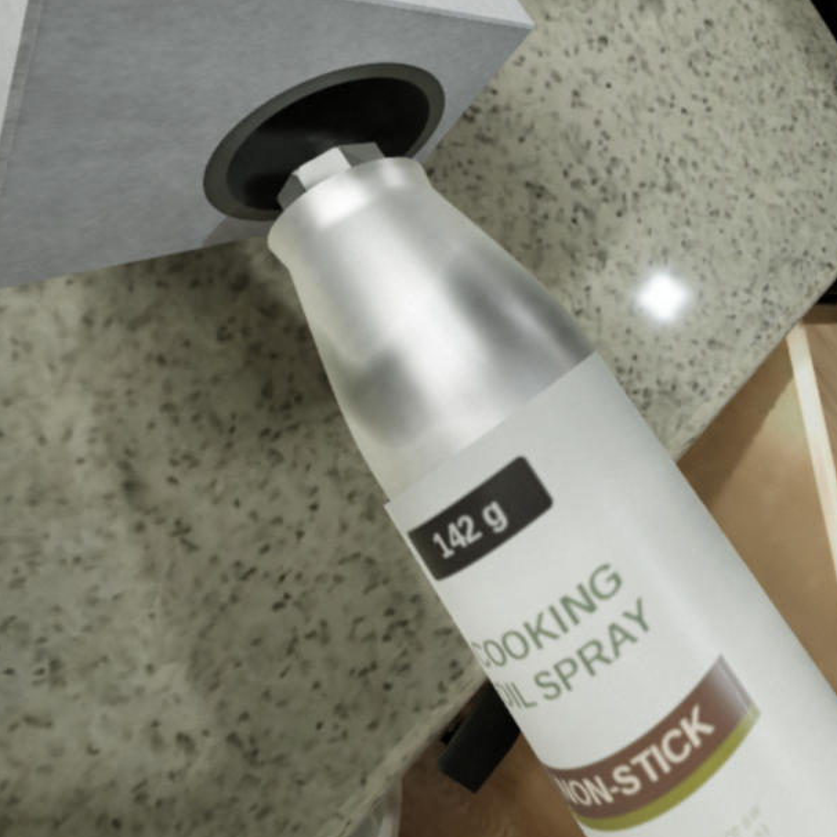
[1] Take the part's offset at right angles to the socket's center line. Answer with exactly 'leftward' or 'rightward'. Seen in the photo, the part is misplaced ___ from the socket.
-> leftward
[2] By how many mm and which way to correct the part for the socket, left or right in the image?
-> 4 mm right
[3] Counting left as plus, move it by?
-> -4 mm
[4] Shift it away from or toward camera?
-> Toward
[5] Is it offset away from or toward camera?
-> Away
